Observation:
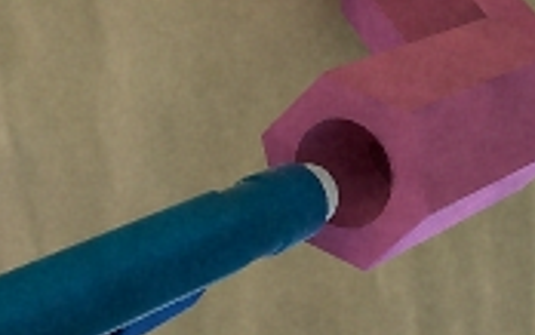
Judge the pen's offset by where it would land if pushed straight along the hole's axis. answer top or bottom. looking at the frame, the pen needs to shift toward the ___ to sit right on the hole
top
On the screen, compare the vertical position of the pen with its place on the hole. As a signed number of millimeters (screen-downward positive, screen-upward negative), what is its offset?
+0.6 mm
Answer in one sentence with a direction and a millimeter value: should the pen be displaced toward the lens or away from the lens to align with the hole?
It should be displaced 2.6 mm toward the lens.
